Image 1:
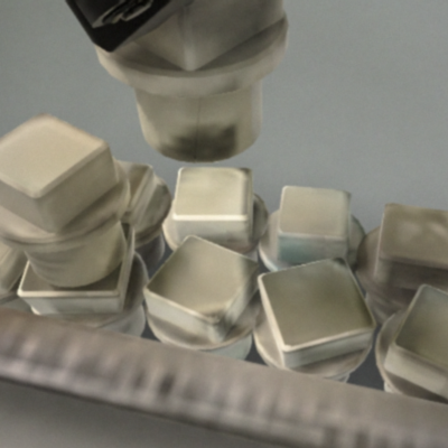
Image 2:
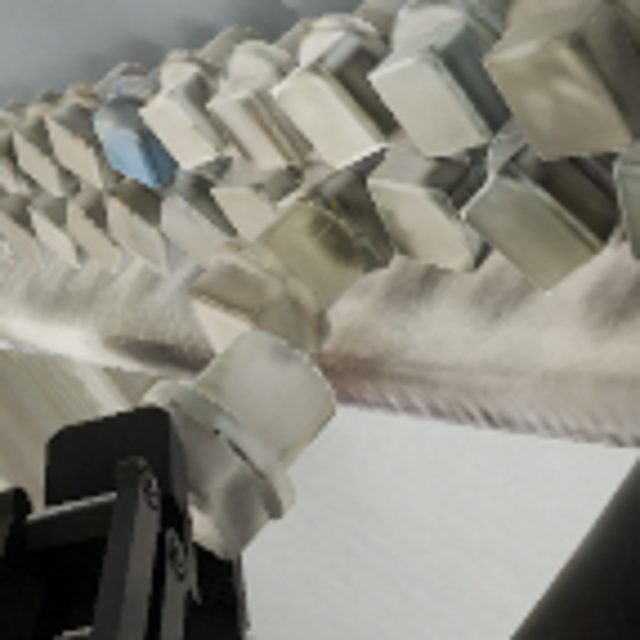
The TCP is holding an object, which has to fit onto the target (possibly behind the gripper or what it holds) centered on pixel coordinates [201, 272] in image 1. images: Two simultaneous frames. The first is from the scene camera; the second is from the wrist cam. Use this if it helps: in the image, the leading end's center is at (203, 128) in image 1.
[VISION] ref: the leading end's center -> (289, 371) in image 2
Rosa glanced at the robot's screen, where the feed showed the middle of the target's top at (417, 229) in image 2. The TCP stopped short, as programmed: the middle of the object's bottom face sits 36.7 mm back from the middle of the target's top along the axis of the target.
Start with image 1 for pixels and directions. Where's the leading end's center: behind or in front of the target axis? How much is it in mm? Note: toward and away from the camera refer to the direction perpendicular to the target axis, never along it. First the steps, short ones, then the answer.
Image 1: leading end at (203, 128), target at (201, 272)
Image 2: leading end at (289, 371), target at (417, 229)
Let g be the gap along the axis, d the offset away from image 1's camera, and s the offset to the right in image 1
s ≈ 3.9 mm
In image 1 it looks 23.7 mm out along the axis: 0.64 g + 0.76 d - 0.02 s = 23.7
In image 2 it looks 29.2 mm out along the axis: 0.85 g - 0.05 d - 0.52 s = 29.2
Solving: g = 36.8 mm, d = 0.3 mm
So: behind, 0.3 mm
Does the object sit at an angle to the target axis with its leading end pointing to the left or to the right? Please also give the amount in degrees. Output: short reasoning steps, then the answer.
Leading end at (203, 128)
20 mm back along its center line: (190, 12)
If it were straight, that would be at (189, 10)
The difference has a component of 0.3 px to the right
At about 7.23 px/mm, that's 0.3 / 7.23 = 0.0 mm
Its back end leans asin(0.0 / 20) = 0° that way
So: 0 degrees
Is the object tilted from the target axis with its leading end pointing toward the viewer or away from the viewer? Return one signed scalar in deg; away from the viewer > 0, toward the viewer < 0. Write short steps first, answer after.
If it were straight, the object would be seen about 54° from end-on
It's seen about 52° from end-on
Its back end leans 54 - 52 = 2° toward the viewer, so its leading end points away from the viewer
So: +2
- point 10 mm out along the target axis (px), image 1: (196, 240)
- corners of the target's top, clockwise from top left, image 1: (188, 230), (260, 259), (216, 320), (139, 286)
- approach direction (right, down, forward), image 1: [-0.04, 0.64, 0.77]
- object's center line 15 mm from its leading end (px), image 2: (227, 441)
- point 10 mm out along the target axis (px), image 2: (383, 267)
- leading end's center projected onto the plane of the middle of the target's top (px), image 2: (426, 221)
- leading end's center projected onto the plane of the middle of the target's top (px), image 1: (219, 269)
